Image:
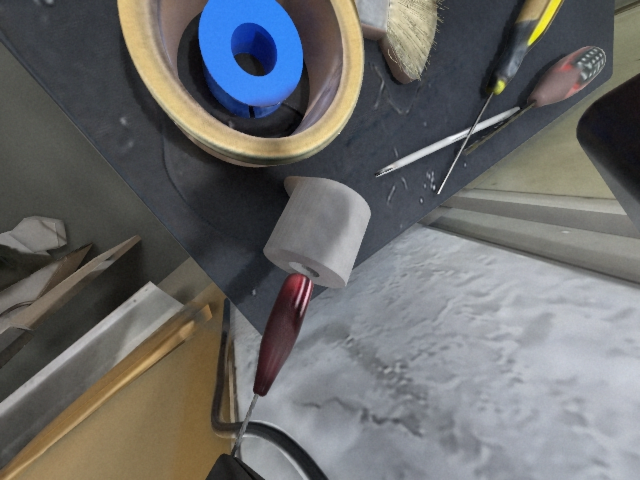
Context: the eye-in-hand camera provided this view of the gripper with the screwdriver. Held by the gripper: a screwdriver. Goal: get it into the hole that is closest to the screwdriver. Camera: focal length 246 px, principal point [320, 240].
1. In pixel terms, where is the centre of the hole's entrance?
[303, 269]
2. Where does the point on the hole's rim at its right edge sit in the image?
[319, 276]
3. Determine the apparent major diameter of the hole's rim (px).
34 px
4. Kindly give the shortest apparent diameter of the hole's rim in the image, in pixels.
8 px
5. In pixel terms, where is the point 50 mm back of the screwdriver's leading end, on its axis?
[266, 372]
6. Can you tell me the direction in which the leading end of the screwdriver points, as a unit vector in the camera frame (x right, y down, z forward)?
[0.25, -0.70, 0.67]
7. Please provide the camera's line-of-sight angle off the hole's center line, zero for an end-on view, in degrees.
76 deg
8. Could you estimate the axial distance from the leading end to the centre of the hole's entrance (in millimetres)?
5 mm
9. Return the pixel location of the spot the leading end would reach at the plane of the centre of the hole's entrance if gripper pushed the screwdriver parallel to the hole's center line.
[304, 271]
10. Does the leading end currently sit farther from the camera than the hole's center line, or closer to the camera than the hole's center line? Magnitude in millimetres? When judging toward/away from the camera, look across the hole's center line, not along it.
Can't tell exactly from this view: probably between 2 mm closer and 8 mm farther. I'd look again from closer, or from another side.
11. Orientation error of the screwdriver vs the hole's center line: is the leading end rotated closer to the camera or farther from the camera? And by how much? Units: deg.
farther, 20 deg
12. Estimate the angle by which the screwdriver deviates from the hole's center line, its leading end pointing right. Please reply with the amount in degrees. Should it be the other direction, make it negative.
-2
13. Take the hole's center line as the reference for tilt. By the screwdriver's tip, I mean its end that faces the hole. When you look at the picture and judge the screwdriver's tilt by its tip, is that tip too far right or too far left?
The tip is too far left.
